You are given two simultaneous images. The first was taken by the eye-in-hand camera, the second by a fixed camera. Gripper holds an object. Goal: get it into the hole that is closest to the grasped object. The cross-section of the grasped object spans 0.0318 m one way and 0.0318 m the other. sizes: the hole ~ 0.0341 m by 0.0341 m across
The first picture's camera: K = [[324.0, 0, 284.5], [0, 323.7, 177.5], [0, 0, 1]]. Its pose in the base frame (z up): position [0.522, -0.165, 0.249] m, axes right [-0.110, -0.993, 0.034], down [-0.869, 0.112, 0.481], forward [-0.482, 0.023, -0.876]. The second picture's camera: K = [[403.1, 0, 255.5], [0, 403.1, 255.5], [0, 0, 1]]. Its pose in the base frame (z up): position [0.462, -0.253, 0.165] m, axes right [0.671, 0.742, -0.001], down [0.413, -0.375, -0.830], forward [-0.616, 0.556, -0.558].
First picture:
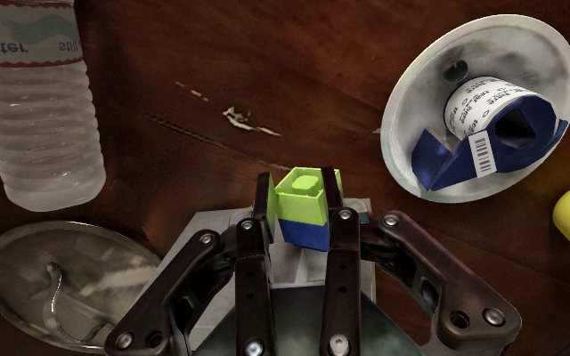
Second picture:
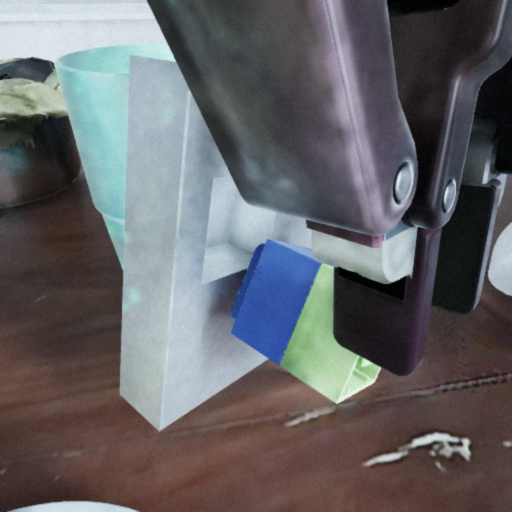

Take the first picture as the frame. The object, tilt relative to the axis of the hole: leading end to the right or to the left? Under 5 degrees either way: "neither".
neither
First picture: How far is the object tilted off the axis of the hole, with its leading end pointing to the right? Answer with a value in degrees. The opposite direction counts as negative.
-0.7
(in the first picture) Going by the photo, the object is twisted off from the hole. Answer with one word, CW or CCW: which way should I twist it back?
CCW
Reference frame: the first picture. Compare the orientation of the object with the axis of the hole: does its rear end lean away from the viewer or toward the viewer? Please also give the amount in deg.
0.7 degrees away
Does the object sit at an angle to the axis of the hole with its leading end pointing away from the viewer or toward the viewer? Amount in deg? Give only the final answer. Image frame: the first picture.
0.7 degrees toward
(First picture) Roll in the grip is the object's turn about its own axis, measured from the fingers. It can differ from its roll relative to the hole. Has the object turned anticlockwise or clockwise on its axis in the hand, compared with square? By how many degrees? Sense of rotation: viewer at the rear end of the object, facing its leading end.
28.8 degrees clockwise
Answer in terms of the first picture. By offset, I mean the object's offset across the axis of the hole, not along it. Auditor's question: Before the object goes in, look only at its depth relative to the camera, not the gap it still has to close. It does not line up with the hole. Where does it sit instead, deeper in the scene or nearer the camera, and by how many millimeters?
Deeper in the scene, 19 mm
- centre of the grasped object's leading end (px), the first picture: (317, 236)
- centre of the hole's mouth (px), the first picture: (324, 266)
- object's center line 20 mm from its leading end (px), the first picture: (312, 211)
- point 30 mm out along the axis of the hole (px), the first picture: (315, 229)
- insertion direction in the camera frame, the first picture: [0.24, 0.85, 0.47]
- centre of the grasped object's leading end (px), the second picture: (264, 282)
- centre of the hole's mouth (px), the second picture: (244, 225)
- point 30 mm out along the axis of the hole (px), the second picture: (322, 258)
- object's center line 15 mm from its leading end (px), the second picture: (300, 301)
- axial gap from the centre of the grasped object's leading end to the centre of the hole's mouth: 9 mm
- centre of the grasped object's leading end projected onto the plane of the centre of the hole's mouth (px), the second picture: (245, 272)
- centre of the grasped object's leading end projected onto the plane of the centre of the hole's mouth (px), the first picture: (320, 245)
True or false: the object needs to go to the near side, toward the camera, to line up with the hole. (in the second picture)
True
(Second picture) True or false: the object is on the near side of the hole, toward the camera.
False
